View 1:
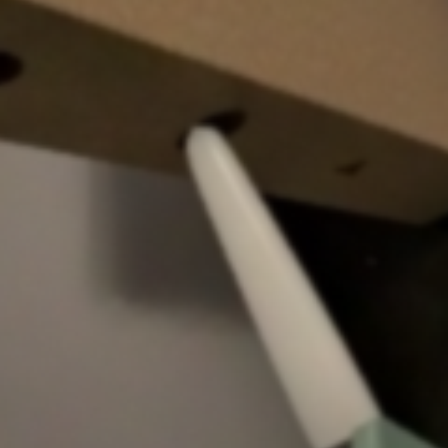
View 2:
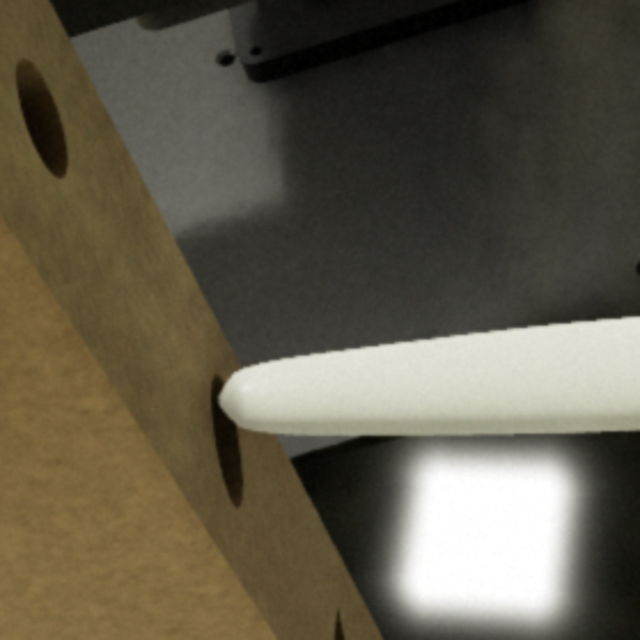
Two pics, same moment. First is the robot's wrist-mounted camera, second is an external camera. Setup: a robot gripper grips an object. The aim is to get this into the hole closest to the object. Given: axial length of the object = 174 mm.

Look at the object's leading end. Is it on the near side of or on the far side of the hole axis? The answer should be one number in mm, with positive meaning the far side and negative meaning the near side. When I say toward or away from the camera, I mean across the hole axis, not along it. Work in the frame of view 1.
-4.3
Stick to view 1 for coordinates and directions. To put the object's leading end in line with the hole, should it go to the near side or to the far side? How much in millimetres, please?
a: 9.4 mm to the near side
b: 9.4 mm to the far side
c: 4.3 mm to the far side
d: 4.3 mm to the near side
c
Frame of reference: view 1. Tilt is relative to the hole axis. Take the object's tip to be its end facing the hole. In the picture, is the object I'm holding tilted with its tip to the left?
Yes
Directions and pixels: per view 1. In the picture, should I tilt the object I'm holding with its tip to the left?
No
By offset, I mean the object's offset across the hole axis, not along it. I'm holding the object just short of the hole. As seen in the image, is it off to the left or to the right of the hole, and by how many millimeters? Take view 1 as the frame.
To the left, 2.3 mm
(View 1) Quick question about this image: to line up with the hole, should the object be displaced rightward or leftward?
It should be displaced rightward.
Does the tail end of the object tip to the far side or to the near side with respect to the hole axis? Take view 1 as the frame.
Far side
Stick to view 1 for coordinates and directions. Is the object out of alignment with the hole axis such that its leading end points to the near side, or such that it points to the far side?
Near side
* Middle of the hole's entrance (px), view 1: [211, 130]
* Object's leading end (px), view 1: [195, 128]
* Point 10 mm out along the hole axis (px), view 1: [224, 189]
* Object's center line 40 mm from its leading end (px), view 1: [319, 376]
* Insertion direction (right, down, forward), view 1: [-0.25, -0.85, 0.46]
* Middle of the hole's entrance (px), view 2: [227, 440]
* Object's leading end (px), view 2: [219, 401]
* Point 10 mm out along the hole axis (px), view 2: [328, 416]
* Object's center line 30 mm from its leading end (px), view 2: [532, 380]
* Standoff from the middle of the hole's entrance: 1.0 mm
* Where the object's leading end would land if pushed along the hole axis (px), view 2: [209, 403]
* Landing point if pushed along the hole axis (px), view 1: [194, 122]
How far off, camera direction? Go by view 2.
3.2 mm too close to the camera.
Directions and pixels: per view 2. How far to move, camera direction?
3.2 mm away from the camera.
